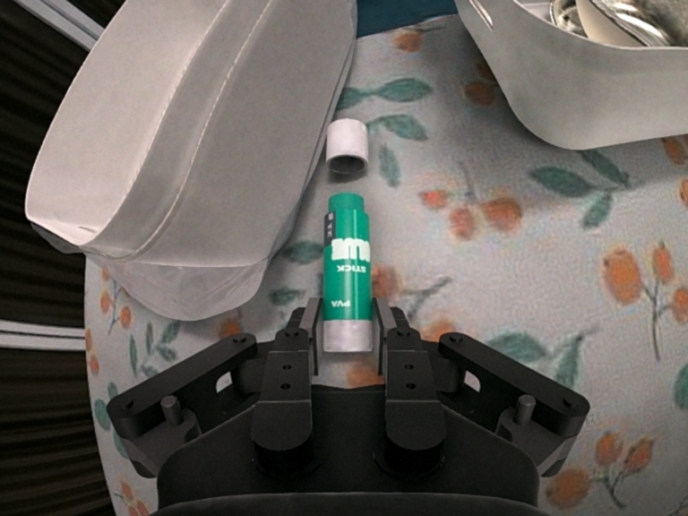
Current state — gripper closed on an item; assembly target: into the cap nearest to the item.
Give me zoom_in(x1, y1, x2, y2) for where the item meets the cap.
zoom_in(200, 100, 470, 370)
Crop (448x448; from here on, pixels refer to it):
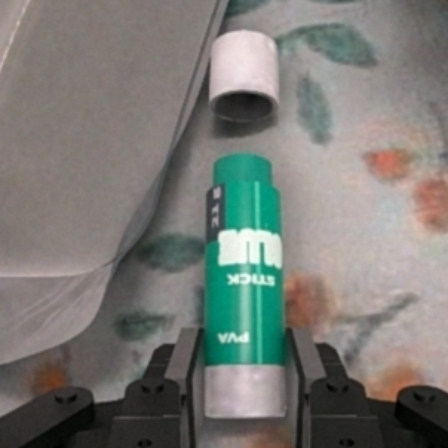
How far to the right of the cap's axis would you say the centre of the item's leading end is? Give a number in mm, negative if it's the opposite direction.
-0.1
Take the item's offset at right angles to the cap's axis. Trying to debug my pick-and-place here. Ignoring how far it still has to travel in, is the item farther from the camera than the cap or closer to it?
Closer
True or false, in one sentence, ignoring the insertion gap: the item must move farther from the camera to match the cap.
True, it must move farther from the camera.
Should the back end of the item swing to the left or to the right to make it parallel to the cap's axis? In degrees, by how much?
1° left
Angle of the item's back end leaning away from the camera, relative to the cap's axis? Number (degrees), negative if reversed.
-4
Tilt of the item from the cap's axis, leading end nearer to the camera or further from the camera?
Further
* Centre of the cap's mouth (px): (243, 106)
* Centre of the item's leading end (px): (242, 166)
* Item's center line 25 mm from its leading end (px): (243, 239)
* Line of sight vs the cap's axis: 62°
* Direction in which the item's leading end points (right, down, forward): [-0.01, -0.96, 0.27]
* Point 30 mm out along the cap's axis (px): (242, 188)
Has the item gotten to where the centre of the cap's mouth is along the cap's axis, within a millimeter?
No
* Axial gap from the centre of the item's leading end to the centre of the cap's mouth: 23.1 mm
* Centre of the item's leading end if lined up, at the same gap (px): (242, 168)
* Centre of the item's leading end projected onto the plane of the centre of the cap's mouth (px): (243, 103)
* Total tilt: 5°
